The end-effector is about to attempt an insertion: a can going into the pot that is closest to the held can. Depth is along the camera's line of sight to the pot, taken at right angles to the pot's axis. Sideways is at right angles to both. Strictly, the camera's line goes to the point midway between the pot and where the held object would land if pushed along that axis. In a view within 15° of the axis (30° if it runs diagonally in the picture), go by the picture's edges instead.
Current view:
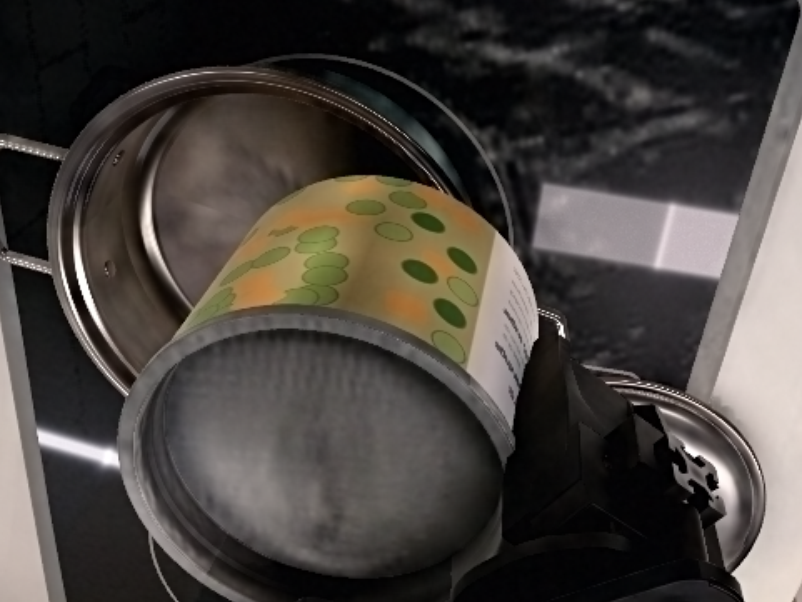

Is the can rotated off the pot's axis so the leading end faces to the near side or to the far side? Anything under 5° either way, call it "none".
none

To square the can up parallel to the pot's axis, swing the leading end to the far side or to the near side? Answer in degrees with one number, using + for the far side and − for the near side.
0

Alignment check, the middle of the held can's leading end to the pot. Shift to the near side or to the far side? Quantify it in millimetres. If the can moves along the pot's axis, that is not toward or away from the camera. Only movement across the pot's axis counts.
14.0 mm to the far side

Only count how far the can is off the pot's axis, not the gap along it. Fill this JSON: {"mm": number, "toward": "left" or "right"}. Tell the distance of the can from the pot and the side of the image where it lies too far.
{"mm": 23.9, "toward": "right"}
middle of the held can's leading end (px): (384, 322)
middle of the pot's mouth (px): (270, 297)
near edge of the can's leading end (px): (452, 196)
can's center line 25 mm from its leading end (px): (359, 389)
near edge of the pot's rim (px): (352, 115)
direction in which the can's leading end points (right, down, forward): [0.08, -0.57, 0.82]
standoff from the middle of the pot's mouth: 10.7 mm
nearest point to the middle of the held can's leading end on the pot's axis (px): (256, 321)
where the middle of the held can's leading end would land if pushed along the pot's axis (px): (393, 298)
